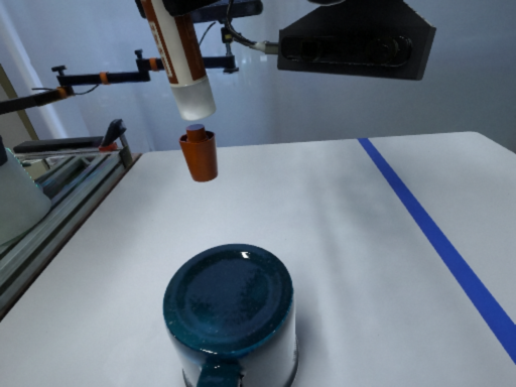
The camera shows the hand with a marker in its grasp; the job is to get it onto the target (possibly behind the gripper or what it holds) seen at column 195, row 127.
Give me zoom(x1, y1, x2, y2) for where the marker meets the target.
zoom(130, 20, 260, 150)
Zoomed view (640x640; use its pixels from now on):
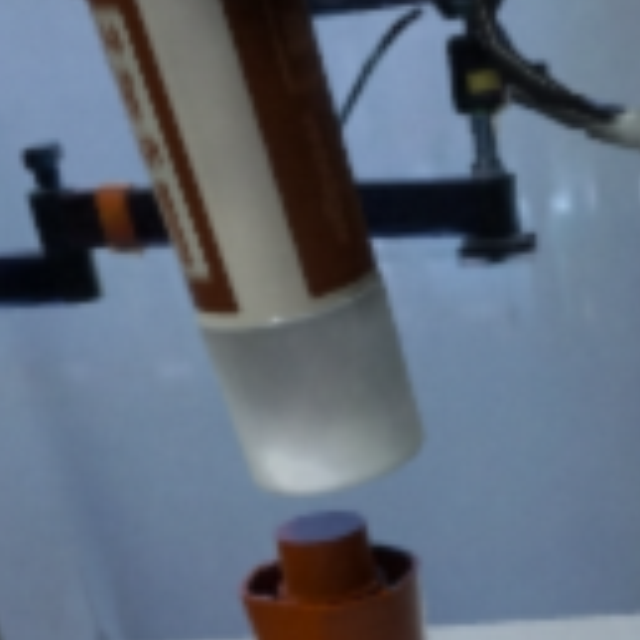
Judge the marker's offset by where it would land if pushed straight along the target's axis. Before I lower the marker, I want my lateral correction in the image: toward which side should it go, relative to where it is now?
The left.
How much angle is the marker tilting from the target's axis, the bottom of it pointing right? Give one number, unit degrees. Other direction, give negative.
6
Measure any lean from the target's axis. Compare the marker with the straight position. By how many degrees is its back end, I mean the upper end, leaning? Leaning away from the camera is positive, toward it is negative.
-4°
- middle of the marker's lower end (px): [340, 458]
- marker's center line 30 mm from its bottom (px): [239, 134]
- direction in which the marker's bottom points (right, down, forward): [0.16, 0.77, 0.62]
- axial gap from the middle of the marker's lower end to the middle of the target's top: 6 mm
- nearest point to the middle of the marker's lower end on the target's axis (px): [308, 471]
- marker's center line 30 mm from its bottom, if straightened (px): [274, 125]
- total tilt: 7°
